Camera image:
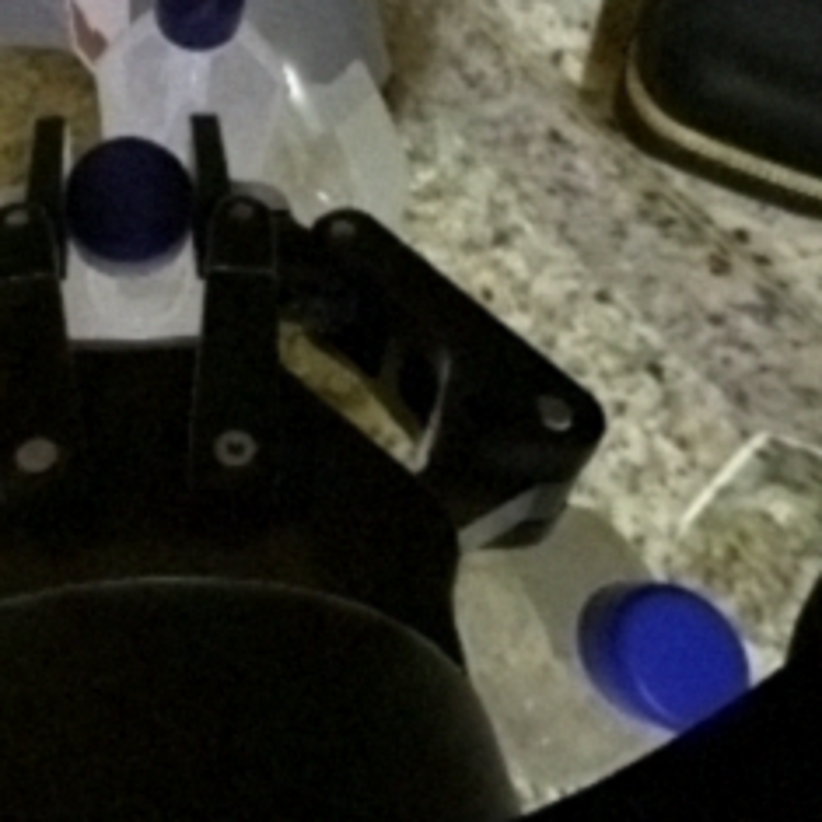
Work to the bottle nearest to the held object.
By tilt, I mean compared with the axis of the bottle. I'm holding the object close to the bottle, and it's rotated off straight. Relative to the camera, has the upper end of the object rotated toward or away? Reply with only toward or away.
toward
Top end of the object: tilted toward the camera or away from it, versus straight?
Toward
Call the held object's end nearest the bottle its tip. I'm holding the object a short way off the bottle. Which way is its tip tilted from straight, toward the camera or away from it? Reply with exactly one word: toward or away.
away
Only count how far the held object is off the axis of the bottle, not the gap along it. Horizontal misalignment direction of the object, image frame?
left
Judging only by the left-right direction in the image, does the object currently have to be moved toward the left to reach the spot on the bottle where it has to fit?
No
